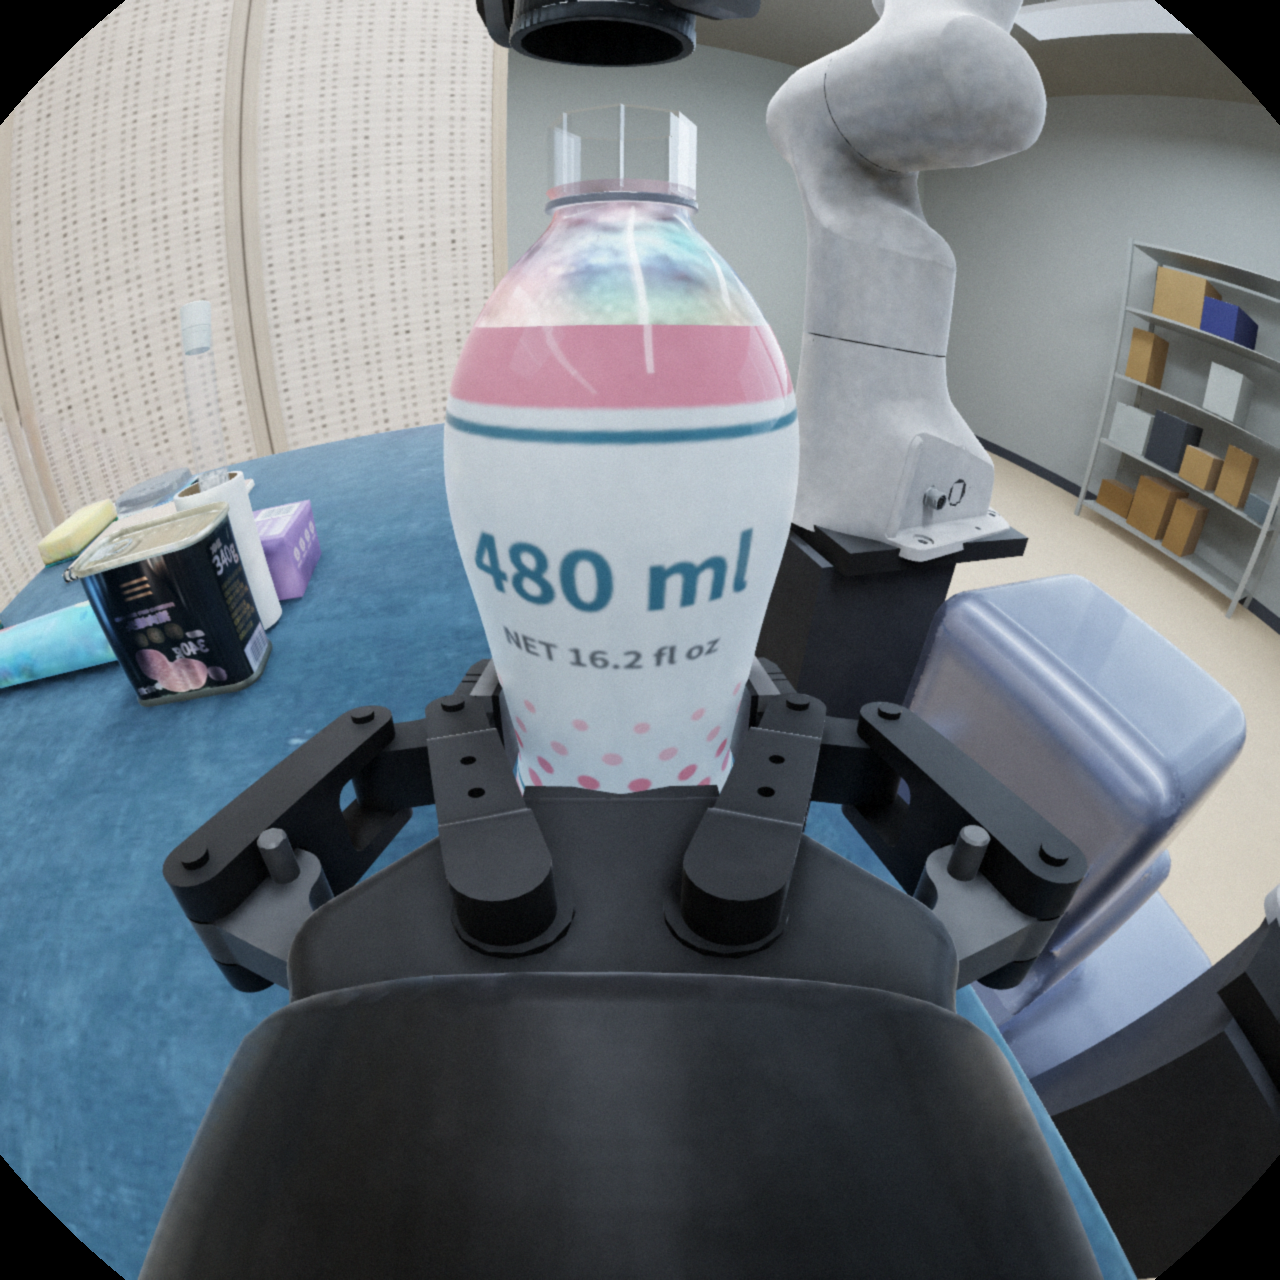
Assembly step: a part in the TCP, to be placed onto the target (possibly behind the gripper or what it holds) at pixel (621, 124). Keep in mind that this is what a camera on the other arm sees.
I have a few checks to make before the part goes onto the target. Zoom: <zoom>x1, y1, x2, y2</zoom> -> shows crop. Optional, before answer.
<zoom>410, 0, 780, 370</zoom>
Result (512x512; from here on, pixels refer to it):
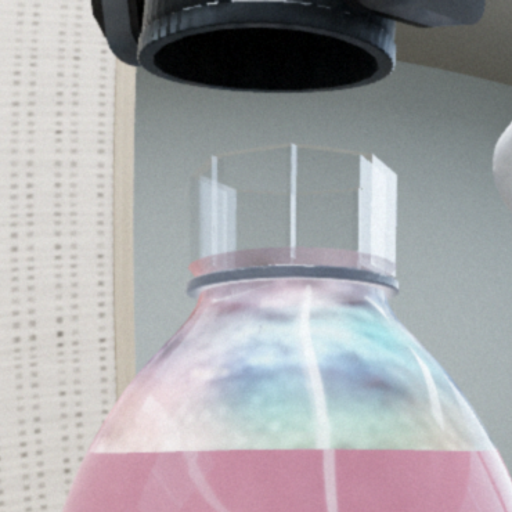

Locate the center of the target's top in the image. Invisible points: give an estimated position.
(292, 171)

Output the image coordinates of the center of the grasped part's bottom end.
(265, 62)

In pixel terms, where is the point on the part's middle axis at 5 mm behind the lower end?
(268, 30)

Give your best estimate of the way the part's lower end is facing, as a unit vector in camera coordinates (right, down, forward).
[-0.06, 0.76, 0.65]

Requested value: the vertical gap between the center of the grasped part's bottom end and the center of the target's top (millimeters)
15.4 mm

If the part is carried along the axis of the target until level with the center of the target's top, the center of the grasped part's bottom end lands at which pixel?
(264, 163)

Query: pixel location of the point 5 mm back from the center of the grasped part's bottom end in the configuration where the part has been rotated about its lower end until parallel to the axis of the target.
(266, 31)

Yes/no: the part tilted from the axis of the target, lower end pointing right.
no

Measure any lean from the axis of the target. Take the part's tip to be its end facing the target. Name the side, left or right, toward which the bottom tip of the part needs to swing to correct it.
right

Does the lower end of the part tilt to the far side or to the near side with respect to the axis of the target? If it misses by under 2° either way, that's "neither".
far side

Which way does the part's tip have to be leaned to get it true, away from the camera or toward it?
Toward

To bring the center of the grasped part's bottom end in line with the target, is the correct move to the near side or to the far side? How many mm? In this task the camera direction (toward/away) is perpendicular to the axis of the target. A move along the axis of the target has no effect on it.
far side, 4.2 mm
